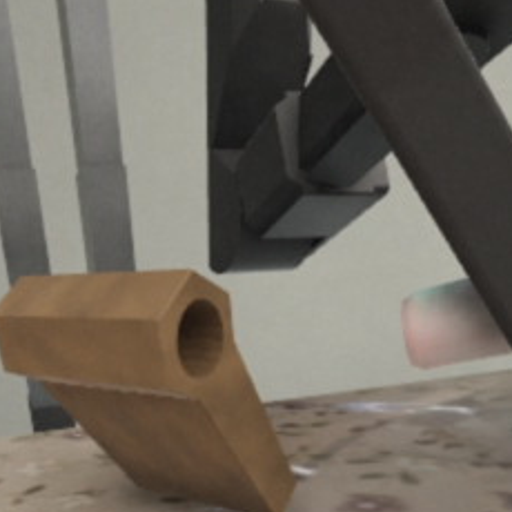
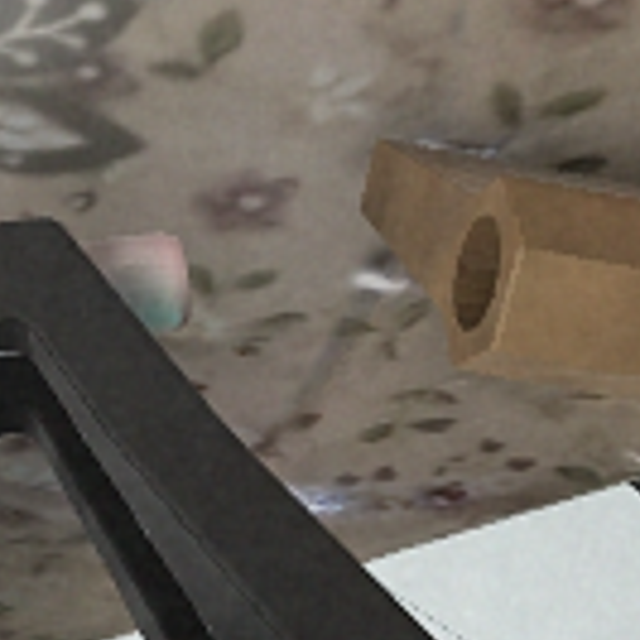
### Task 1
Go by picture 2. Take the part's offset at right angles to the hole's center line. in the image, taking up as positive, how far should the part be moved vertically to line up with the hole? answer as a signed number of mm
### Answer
+6 mm
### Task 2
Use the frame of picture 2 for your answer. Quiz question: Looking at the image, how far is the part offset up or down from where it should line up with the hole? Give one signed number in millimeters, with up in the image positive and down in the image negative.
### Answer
-6 mm
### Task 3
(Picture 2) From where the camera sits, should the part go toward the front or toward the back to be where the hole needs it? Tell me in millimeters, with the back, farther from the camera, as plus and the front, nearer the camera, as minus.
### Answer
-7 mm
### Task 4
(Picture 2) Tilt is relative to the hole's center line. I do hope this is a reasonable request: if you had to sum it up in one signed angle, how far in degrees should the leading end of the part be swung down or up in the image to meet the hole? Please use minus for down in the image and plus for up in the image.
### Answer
-17°
